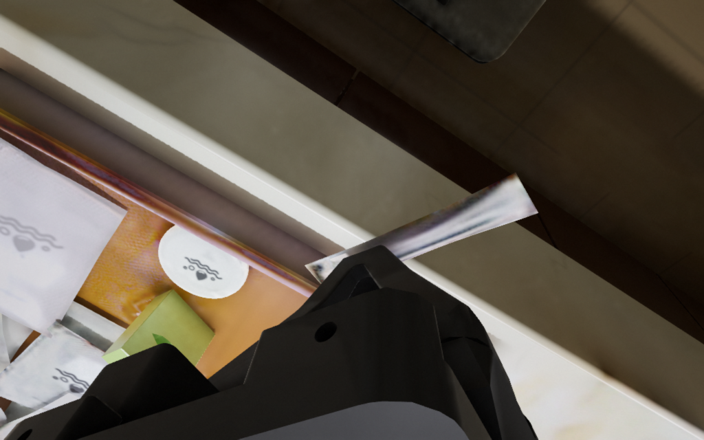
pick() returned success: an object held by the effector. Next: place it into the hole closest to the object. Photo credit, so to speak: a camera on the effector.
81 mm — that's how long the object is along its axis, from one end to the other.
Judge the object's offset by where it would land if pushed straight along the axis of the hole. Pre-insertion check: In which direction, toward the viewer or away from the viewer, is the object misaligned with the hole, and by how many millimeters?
Toward the viewer, 5 mm

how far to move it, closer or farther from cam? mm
farther, 5 mm

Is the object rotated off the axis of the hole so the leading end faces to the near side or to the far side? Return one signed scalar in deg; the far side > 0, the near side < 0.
-2

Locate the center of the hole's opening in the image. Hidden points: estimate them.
(165, 345)

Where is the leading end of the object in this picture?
(316, 280)

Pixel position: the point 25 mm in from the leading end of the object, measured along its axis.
(373, 257)

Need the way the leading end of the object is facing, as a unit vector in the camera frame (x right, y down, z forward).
[-0.85, 0.39, 0.35]

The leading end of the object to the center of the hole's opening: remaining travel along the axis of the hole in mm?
95 mm

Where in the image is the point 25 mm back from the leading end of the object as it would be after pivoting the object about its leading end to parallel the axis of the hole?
(372, 257)

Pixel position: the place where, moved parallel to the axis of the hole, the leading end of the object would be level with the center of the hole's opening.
(155, 347)
